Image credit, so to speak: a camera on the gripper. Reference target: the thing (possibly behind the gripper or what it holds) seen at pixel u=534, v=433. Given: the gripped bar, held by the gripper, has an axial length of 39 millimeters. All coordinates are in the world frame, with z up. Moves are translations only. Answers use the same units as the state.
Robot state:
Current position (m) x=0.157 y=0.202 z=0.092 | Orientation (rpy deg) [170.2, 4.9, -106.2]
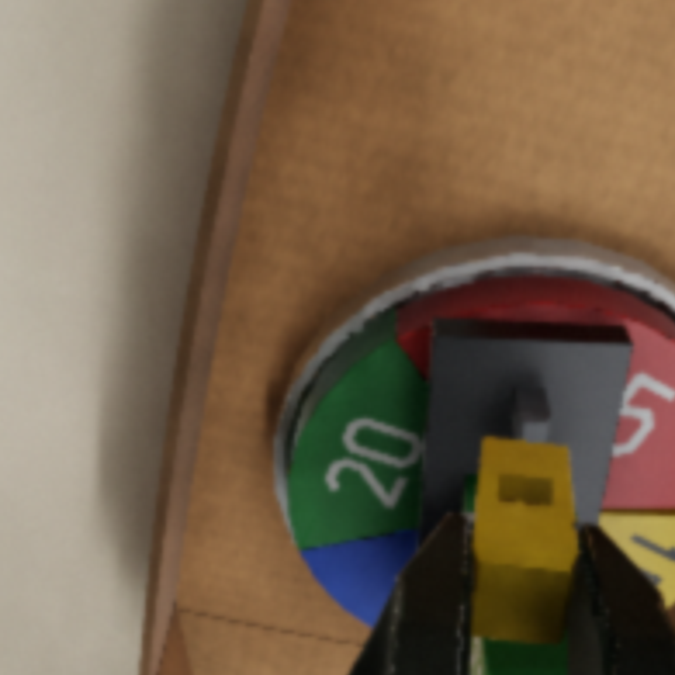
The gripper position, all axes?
x=0.157 y=0.202 z=0.092
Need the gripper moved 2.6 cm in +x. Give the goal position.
x=0.183 y=0.202 z=0.092
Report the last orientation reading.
[170.2, 4.9, -106.2]
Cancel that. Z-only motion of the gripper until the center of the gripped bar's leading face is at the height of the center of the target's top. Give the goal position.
x=0.157 y=0.202 z=0.068
